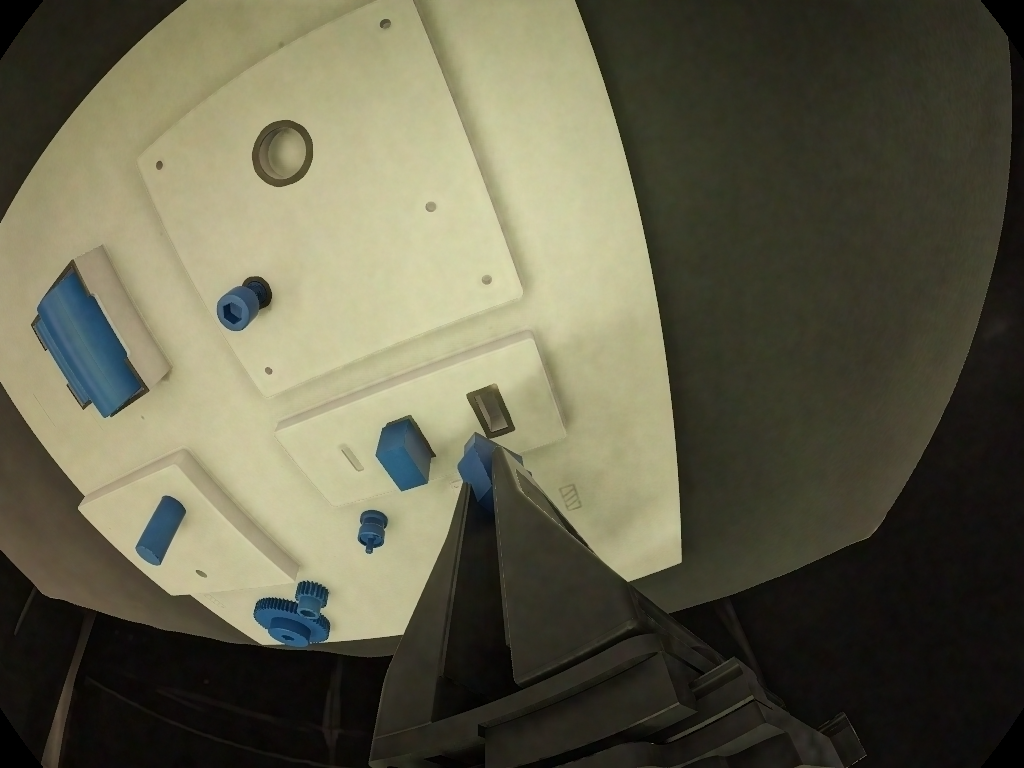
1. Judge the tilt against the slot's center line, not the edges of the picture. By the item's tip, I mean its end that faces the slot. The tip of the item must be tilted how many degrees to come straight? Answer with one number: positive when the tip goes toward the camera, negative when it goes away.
+7.8°
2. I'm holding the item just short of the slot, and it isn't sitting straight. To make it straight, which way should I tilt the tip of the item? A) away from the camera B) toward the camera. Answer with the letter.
B
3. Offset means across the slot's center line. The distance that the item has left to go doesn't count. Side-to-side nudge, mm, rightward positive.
1 mm
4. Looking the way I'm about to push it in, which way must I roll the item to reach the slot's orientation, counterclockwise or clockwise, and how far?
Clockwise, 35.8°.
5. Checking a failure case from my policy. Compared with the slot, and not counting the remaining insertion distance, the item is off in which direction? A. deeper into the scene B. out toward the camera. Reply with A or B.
B
